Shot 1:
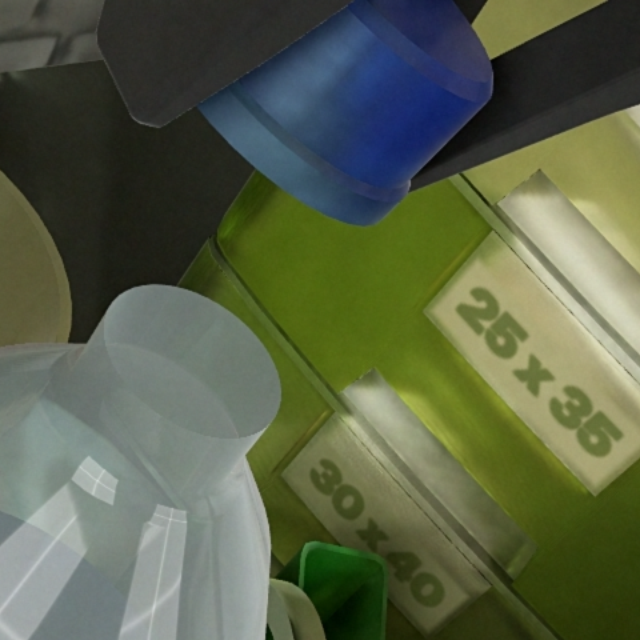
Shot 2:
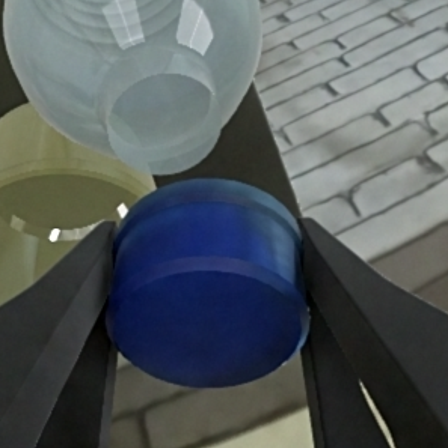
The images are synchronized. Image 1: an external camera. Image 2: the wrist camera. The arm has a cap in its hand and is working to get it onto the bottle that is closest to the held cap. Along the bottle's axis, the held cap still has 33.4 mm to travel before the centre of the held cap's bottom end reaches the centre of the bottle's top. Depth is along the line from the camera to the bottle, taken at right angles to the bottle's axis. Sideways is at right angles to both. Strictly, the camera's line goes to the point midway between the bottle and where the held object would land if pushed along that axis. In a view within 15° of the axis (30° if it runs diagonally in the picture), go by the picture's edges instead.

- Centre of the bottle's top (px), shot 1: (194, 359)
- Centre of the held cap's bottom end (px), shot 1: (276, 111)
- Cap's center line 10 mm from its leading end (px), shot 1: (333, 47)
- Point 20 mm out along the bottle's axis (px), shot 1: (268, 253)
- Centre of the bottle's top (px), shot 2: (165, 126)
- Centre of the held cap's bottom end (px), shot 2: (208, 254)
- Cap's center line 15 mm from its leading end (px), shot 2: (207, 313)
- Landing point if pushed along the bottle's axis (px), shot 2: (177, 161)
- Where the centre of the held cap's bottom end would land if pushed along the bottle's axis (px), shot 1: (154, 302)
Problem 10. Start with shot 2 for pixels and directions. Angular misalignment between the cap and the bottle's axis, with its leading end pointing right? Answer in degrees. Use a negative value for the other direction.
13
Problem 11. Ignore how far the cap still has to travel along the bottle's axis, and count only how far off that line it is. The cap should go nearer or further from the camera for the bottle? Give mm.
Nearer, 10.0 mm.
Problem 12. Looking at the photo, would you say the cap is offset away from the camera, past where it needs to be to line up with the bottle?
Yes
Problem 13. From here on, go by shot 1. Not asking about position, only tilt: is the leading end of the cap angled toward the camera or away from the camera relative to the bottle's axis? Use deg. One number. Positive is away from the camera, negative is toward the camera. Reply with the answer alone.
-10
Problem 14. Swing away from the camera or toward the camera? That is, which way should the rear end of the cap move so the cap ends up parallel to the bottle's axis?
Toward
